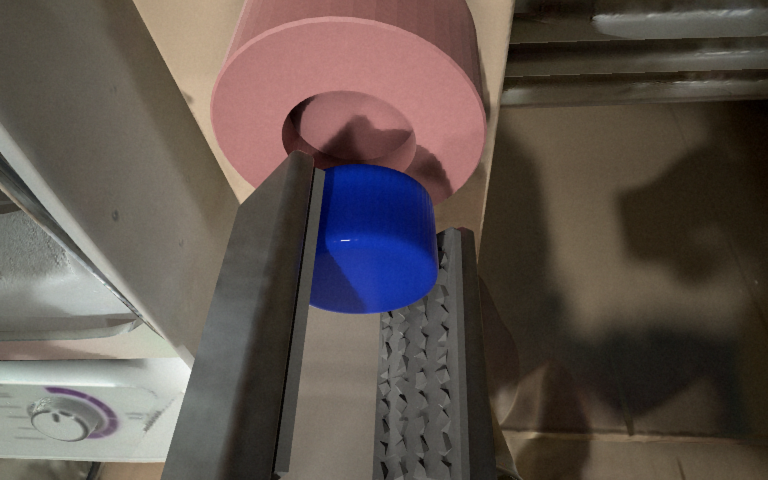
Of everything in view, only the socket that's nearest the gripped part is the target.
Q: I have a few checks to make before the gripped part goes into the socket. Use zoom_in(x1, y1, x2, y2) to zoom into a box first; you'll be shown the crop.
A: zoom_in(210, 20, 550, 360)
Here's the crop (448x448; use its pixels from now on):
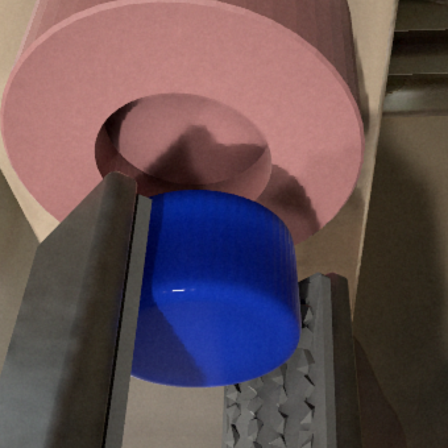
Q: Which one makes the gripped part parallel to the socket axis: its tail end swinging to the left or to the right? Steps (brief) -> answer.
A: Leading end at (197, 255)
10 mm back along its center line: (197, 308)
If it were straight, that would be at (193, 307)
The difference has a component of 4.4 px to the right
At about 6.53 px/mm, that's 4.4 / 6.53 = 0.7 mm
Its tail end leans asin(0.7 / 10) = 4° that way, so its leading end points to the left
Answer: left
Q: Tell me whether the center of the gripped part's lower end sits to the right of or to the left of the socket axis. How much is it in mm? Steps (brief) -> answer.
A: Leading end at (197, 255), socket at (183, 164)
Gap along the axis ≈ 21.2 mm
Pushed straight in, it lands at (205, 161)
Its miss has a component of 21.7 px to the right
Scale that way ≈ 5.54 px/mm
Offset = 21.7 / 5.54 = 3.9 mm
Answer: right, 3.9 mm
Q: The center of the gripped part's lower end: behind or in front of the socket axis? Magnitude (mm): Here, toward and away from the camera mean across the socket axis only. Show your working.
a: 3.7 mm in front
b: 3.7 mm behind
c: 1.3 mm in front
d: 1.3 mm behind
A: Leading end at (197, 255), socket at (183, 164)
Gap along the axis ≈ 21.2 mm
Pushed straight in, it lands at (205, 161)
Its miss has a component of 5.3 px toward the viewer
Scale that way ≈ 3.96 px/mm
Offset = 5.3 / 3.96 = 1.3 mm
Answer: c
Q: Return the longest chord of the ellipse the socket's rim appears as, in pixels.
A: 178 px
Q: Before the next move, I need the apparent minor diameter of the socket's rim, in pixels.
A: 127 px
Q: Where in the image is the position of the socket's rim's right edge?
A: (270, 174)
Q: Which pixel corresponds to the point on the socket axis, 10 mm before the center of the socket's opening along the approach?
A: (178, 206)
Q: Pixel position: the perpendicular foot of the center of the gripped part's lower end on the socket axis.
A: (173, 258)
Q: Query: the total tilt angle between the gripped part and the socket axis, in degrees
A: 4 deg
